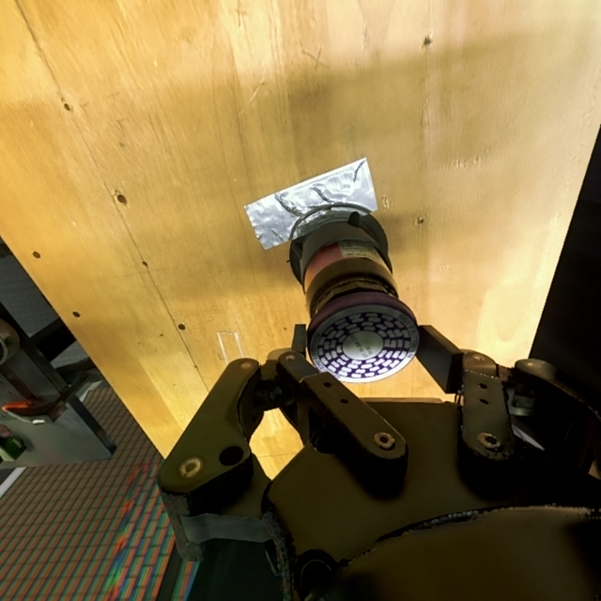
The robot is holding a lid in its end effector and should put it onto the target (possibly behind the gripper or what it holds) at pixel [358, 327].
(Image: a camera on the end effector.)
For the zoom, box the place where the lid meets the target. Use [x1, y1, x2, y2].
[250, 220, 430, 400]
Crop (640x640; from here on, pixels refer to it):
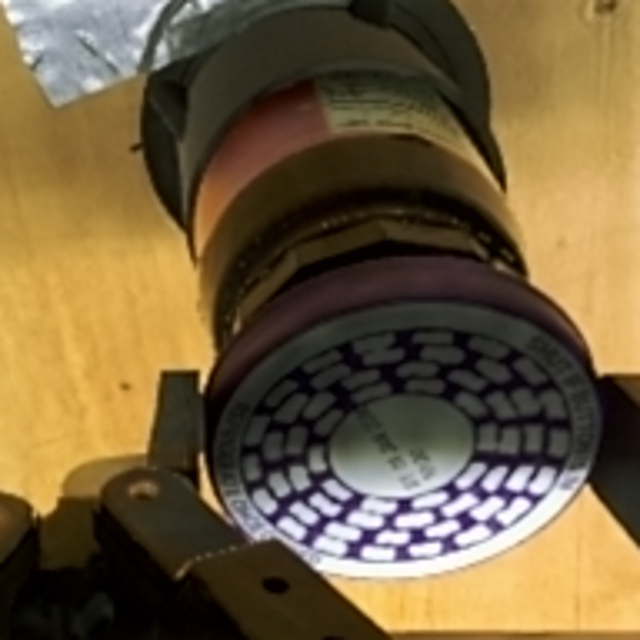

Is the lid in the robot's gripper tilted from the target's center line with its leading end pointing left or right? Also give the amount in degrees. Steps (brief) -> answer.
Leading end at (393, 417)
10 mm back along its center line: (403, 459)
If it were straight, that would be at (404, 455)
The difference has a component of 1.3 px left
At about 6.22 px/mm, that's 1.3 / 6.22 = 0.2 mm
Its rear end leans asin(0.2 / 10) = 1° that way, so its leading end points right
So: right, 1°

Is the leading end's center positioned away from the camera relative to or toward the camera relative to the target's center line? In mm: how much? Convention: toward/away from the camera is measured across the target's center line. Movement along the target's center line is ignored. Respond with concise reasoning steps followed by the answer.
Leading end at (393, 417), target at (387, 382)
Gap along the axis ≈ 14.5 mm
Pushed straight on, it lands at (379, 369)
Its miss has a component of 14.4 px toward the camera
Scale that way ≈ 4.36 px/mm
Offset = 14.4 / 4.36 = 3.3 mm
So: toward, 3.3 mm

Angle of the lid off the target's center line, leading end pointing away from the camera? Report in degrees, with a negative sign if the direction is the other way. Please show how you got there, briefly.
Leading end at (393, 417)
10 mm back along its center line: (403, 459)
If it were straight, that would be at (404, 455)
The difference has a component of 4.1 px away from the camera
At about 4.72 px/mm, that's 4.1 / 4.72 = 0.9 mm
Its rear end leans asin(0.9 / 10) = 5° that way, so its leading end points toward the camera
So: -5

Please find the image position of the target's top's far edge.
(420, 498)

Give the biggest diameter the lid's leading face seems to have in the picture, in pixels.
399 px

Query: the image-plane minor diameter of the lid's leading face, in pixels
287 px

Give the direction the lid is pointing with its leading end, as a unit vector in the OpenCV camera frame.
[0.01, -0.57, 0.82]

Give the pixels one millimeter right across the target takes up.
5.4

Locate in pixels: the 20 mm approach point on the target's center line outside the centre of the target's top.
(407, 451)

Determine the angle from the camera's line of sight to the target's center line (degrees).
37°

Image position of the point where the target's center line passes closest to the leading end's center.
(401, 431)

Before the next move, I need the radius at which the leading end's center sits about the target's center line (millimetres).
3.4 mm
